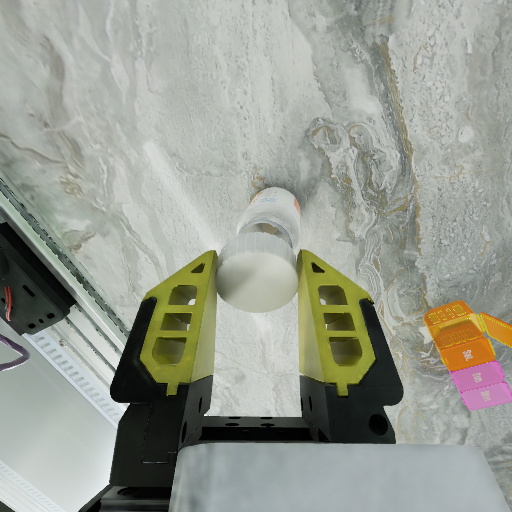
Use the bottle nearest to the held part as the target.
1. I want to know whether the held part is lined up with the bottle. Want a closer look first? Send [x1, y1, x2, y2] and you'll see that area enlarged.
[200, 190, 360, 350]
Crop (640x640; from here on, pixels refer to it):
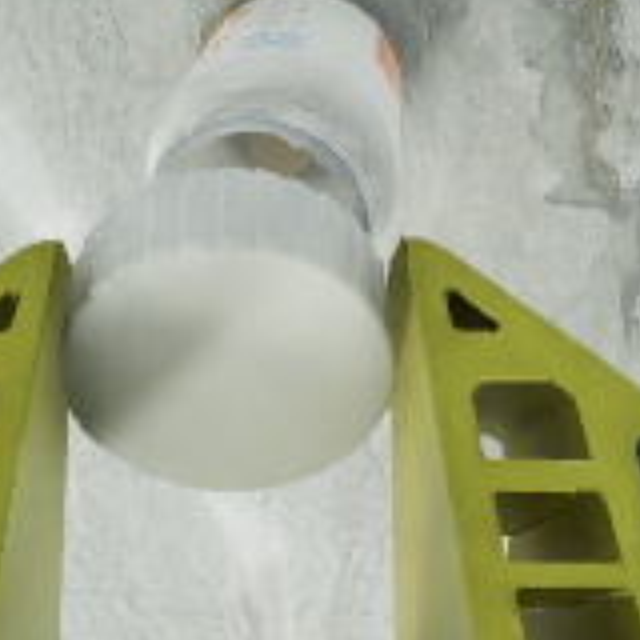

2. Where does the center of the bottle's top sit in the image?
(254, 228)

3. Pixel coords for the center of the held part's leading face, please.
(228, 301)

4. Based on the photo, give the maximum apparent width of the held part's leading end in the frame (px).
317

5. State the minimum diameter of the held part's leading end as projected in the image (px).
247

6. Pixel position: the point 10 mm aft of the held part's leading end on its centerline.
(228, 352)

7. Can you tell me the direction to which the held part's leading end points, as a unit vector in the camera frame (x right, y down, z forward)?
[0.01, -0.60, 0.80]

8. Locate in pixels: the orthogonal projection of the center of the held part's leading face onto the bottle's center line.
(226, 314)

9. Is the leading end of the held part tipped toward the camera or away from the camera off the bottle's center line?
toward

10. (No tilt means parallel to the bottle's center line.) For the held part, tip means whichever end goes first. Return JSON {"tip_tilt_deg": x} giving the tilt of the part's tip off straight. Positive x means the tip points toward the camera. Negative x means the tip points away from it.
{"tip_tilt_deg": 9}

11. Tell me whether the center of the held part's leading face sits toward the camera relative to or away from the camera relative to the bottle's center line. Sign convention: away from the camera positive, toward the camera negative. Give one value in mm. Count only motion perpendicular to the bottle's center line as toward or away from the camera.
-1.9

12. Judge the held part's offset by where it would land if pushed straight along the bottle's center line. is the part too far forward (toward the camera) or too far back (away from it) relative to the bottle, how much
too far forward, 1.9 mm

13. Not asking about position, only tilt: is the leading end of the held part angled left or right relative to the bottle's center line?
left
